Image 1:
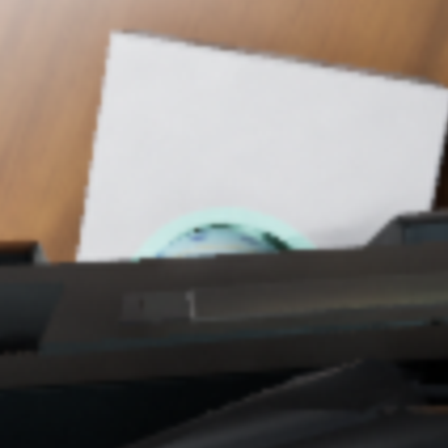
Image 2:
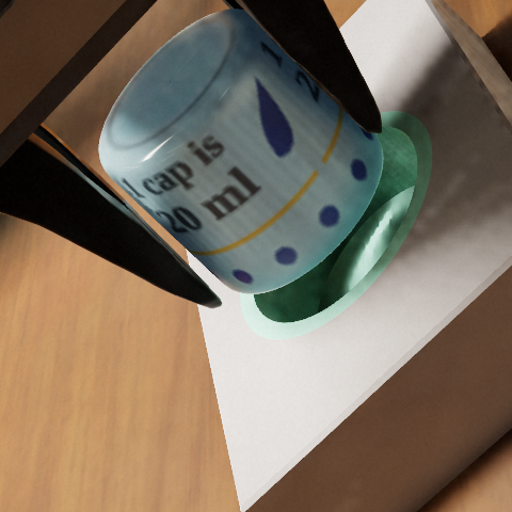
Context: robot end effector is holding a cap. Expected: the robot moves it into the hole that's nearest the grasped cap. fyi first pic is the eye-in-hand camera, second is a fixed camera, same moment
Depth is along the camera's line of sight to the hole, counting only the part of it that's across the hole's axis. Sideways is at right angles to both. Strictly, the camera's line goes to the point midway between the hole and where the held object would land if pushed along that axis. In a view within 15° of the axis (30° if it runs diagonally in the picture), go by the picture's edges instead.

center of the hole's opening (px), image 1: (229, 318)
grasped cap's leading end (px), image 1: (218, 316)
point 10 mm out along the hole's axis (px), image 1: (225, 338)
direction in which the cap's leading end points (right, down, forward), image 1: [0.01, -0.10, 1.00]
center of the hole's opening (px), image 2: (331, 222)
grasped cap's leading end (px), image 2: (303, 212)
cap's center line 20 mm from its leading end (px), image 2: (217, 129)
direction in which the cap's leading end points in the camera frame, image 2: [0.57, 0.53, 0.63]
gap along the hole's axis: 4 mm
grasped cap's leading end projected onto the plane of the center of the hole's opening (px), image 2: (321, 226)
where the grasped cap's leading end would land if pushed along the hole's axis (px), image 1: (220, 308)
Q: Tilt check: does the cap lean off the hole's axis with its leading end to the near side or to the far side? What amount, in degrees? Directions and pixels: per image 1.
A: 1 degree to the far side
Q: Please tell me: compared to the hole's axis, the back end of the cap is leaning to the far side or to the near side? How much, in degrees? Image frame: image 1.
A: 1 degree to the near side
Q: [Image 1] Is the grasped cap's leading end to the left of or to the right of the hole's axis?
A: left
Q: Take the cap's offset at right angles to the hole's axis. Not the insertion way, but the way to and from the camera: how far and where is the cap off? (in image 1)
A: 1 mm too close to the camera
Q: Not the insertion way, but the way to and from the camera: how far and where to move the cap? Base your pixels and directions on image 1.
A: 1 mm farther from the camera
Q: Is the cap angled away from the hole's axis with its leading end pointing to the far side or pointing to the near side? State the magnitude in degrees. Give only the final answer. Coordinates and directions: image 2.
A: 1 degree to the far side
